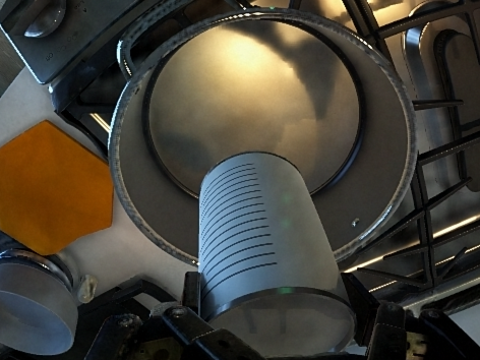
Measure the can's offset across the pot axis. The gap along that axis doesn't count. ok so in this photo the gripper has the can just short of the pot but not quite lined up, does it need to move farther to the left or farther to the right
farther to the right
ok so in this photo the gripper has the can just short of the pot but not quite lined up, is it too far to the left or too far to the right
too far to the left
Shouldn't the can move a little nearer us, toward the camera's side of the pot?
Yes
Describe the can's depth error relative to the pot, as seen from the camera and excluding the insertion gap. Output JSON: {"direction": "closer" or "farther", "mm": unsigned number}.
{"direction": "farther", "mm": 10.9}
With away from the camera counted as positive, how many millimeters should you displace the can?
-10.9 mm
